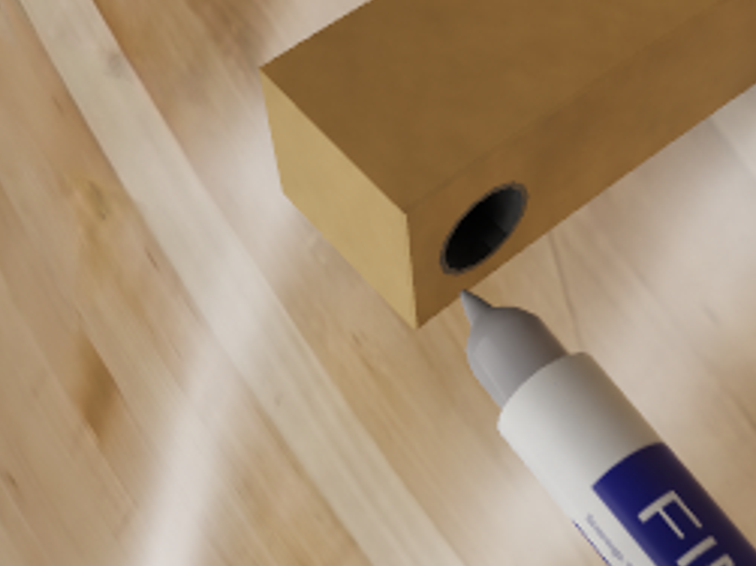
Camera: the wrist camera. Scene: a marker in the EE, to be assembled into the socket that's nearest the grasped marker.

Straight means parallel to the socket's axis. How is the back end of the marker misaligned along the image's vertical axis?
Tilted down
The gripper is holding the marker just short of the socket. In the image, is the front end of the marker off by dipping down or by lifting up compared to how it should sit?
up
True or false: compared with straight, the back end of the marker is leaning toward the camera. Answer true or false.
true
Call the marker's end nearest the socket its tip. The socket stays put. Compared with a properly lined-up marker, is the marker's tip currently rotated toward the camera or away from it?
The tip is rotated 4° away from the camera.
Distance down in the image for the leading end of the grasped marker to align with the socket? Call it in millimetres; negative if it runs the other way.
-6.2
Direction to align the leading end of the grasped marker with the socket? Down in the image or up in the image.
up
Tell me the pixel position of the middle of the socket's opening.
[484, 229]
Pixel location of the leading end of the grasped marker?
[462, 291]
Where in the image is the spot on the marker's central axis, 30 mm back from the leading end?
[640, 509]
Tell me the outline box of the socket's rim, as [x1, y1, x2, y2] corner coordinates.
[444, 188, 523, 269]
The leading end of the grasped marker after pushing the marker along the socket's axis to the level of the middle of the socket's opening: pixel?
[444, 273]
